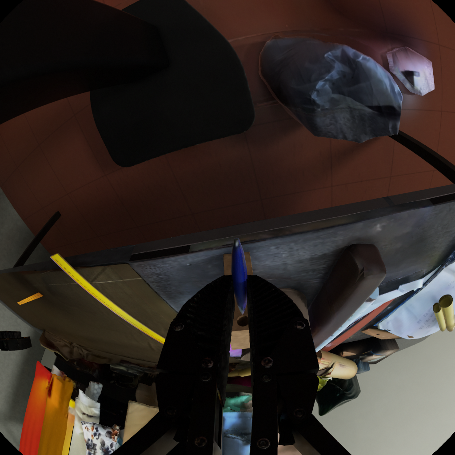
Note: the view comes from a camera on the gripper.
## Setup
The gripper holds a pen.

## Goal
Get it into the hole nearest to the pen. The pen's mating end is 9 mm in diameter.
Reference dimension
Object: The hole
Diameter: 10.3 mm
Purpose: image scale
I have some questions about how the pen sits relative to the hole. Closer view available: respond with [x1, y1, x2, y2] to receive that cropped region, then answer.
[200, 260, 300, 360]
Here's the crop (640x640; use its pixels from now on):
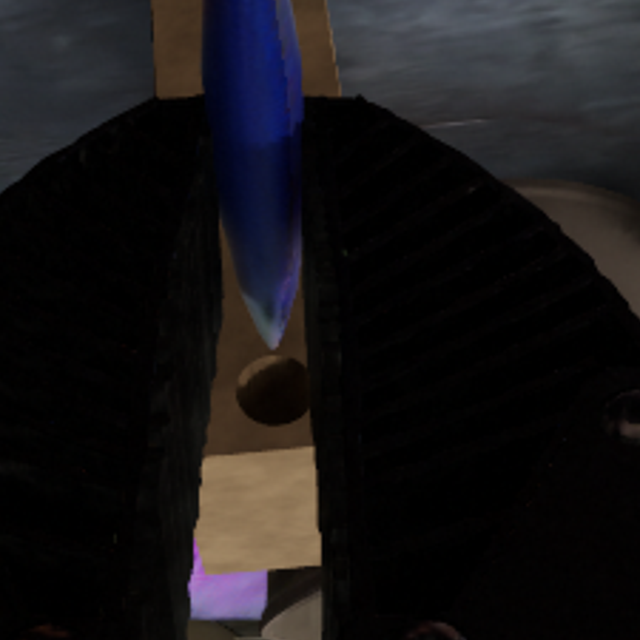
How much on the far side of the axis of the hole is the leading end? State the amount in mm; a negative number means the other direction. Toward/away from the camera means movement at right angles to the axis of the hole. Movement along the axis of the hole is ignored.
4
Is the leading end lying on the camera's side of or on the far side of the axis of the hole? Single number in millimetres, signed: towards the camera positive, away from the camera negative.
-4
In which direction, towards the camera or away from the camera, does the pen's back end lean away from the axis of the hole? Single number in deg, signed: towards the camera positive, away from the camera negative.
1
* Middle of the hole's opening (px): (275, 390)
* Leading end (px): (272, 344)
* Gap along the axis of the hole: 6 mm
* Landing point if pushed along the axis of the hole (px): (274, 365)
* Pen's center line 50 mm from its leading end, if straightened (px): (253, 120)
